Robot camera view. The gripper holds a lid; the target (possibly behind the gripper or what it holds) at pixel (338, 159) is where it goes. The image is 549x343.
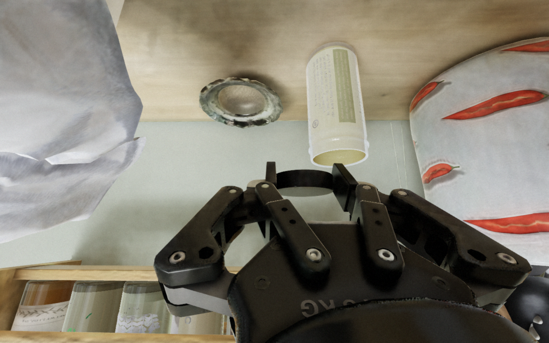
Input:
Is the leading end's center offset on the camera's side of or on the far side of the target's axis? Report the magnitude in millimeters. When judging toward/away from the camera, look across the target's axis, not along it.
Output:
Unclear from this view: somewhere between 3.0 mm to the camera's side and 7.0 mm to the far side. A closer look or another angle would help.
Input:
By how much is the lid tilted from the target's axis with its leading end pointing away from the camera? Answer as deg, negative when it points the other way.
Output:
-1
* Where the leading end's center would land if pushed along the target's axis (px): [301, 163]
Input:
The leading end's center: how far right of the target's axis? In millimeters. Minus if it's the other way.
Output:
-30.5
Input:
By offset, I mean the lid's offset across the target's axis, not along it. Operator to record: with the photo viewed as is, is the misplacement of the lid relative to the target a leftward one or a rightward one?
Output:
Leftward
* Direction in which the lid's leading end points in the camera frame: [0.01, -0.96, 0.27]
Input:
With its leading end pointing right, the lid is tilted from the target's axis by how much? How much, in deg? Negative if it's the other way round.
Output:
0
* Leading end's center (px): [302, 177]
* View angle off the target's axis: 71 degrees
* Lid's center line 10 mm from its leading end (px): [302, 189]
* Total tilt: 1 degree
